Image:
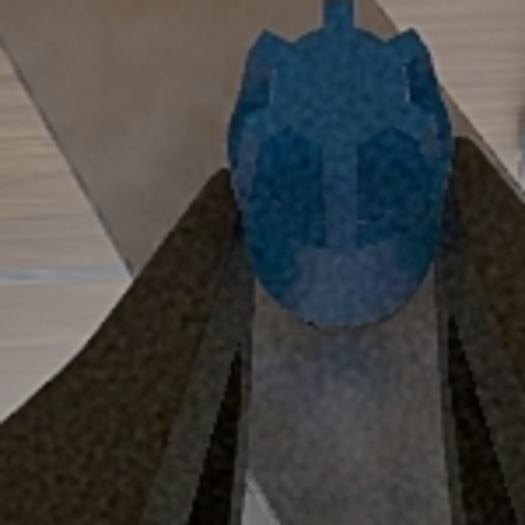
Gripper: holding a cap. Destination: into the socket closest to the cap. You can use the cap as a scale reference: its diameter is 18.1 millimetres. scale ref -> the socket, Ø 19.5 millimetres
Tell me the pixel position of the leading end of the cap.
[341, 228]
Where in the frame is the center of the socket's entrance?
[343, 239]
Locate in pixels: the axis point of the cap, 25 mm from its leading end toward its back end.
[339, 105]
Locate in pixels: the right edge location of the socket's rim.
[430, 239]
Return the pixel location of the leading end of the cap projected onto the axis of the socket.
[343, 163]
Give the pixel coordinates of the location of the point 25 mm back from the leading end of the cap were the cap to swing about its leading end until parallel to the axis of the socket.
[341, 128]
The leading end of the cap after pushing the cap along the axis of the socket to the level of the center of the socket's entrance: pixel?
[341, 297]
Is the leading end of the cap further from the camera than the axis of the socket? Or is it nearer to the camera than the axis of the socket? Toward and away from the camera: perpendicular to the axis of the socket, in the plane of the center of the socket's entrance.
nearer
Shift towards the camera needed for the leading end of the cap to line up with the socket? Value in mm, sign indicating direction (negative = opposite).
-6
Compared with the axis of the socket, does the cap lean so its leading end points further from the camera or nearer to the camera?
nearer
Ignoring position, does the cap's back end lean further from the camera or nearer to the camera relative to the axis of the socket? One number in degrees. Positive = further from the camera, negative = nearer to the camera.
4
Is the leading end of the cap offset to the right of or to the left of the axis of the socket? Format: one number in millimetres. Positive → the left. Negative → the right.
0
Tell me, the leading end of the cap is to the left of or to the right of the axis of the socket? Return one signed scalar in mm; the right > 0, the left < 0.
0
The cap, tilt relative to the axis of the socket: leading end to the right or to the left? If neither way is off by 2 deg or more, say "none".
none
